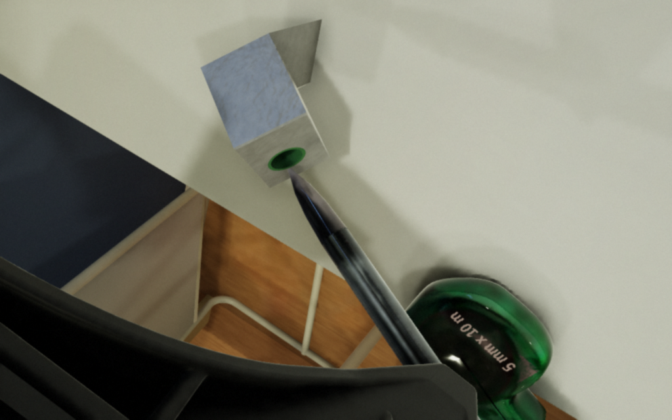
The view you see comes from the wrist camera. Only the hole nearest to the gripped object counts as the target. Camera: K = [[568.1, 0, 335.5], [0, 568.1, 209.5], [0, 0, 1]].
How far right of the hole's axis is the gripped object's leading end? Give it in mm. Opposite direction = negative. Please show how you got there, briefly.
Leading end at (289, 169), hole at (286, 159)
Gap along the axis ≈ 5.4 mm
Pushed straight in, it lands at (283, 155)
Its miss has a component of 1.8 px left
Scale that way ≈ 3.18 px/mm
Offset = 1.8 / 3.18 = 0.6 mm
Final answer: -0.6
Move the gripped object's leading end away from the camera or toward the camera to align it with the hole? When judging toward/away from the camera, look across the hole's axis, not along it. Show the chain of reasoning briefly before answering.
Leading end at (289, 169), hole at (286, 159)
Gap along the axis ≈ 5.4 mm
Pushed straight in, it lands at (283, 155)
Its miss has a component of 5.4 px toward the camera
Scale that way ≈ 1.46 px/mm
Offset = 5.4 / 1.46 = 3.7 mm
Final answer: away
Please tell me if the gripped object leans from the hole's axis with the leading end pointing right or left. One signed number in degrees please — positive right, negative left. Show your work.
Leading end at (289, 169)
50 mm back along its center line: (381, 303)
If it were straight, that would be at (355, 318)
The difference has a component of 29.5 px right
At about 3.6 px/mm, that's 29.5 / 3.6 = 8.2 mm
Its back end leans asin(8.2 / 50) = 9° that way, so its leading end points left
Final answer: -9
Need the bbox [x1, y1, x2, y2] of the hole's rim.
[271, 149, 302, 168]
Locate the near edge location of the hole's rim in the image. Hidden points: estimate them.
(283, 151)
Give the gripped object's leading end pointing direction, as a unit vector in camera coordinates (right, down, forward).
[-0.54, -0.77, 0.34]
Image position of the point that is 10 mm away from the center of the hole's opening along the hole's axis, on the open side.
(298, 185)
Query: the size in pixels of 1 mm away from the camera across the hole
1.4
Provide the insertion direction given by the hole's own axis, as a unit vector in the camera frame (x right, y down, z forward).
[-0.40, -0.85, 0.34]
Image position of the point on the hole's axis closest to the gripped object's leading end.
(293, 173)
